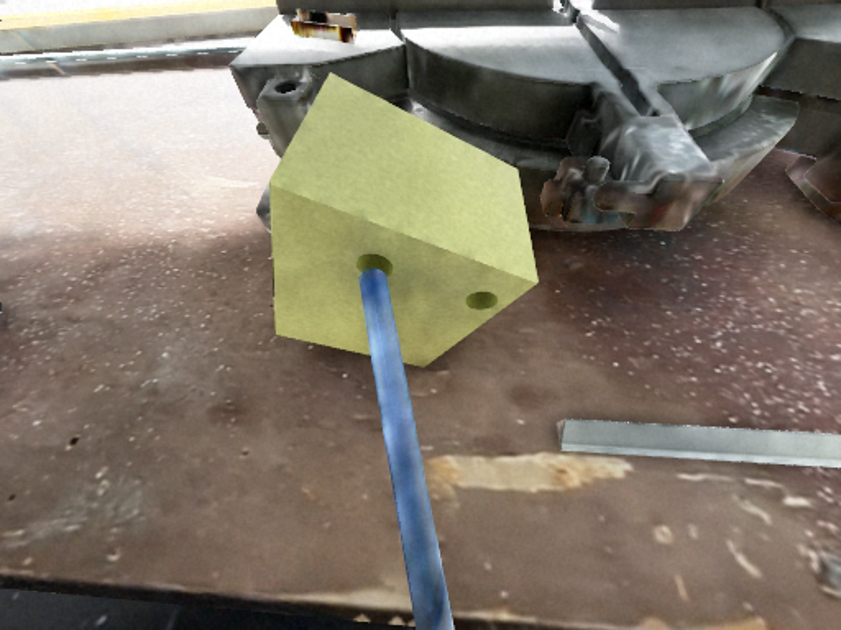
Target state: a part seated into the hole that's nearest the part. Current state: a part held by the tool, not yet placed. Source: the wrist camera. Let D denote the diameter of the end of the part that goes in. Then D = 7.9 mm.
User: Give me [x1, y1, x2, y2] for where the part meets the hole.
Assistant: [280, 190, 480, 390]
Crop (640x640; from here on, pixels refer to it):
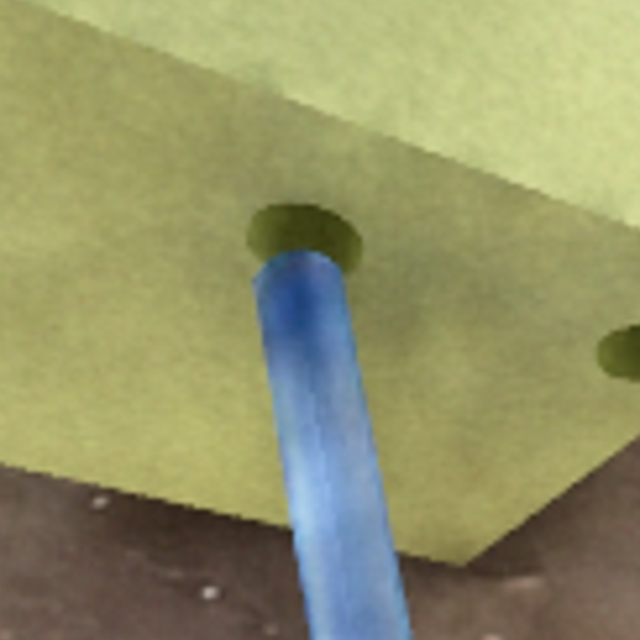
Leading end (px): [295, 265]
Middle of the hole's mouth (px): [305, 244]
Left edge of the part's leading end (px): [250, 268]
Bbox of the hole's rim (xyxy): [245, 202, 364, 280]
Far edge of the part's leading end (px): [288, 284]
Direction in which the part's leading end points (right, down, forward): [-0.20, -0.94, 0.26]
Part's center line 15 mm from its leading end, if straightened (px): [266, 408]
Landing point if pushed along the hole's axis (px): [303, 225]

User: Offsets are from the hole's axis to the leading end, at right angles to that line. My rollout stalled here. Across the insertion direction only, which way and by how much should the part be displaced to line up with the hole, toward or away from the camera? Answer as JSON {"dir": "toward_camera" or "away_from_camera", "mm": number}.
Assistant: {"dir": "away_from_camera", "mm": 3}

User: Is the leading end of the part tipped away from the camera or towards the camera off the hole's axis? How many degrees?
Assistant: 11° towards

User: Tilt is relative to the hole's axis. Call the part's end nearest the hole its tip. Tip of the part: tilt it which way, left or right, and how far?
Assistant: 19° to the right
